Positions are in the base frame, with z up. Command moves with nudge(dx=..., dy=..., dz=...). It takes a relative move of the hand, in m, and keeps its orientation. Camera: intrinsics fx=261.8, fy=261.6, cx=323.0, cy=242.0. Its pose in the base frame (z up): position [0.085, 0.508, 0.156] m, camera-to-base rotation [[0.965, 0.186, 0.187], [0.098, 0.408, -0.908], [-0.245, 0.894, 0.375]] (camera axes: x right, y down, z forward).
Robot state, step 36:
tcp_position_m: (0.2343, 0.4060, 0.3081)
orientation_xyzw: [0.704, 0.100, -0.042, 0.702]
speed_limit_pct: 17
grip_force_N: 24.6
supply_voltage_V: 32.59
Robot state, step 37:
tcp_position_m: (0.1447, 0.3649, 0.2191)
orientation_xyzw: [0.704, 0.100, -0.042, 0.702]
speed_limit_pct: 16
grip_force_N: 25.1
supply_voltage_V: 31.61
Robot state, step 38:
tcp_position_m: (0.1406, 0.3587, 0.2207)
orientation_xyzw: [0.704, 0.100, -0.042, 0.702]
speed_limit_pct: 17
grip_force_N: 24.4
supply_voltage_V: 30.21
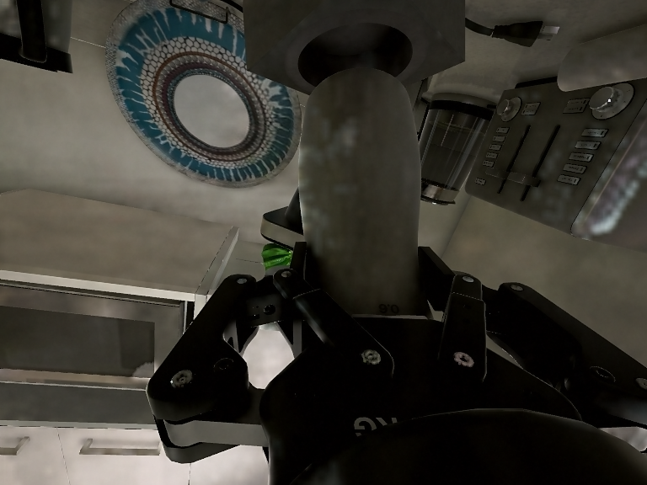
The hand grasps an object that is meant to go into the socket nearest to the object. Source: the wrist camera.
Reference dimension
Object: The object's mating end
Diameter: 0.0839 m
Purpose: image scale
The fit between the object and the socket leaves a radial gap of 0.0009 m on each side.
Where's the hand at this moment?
(0.1406, 0.3587, 0.2207)
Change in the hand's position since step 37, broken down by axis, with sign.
(-0.0041, -0.0062, 0.0016)
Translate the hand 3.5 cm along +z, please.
nudge(dx=0.0000, dy=0.0000, dz=0.0350)
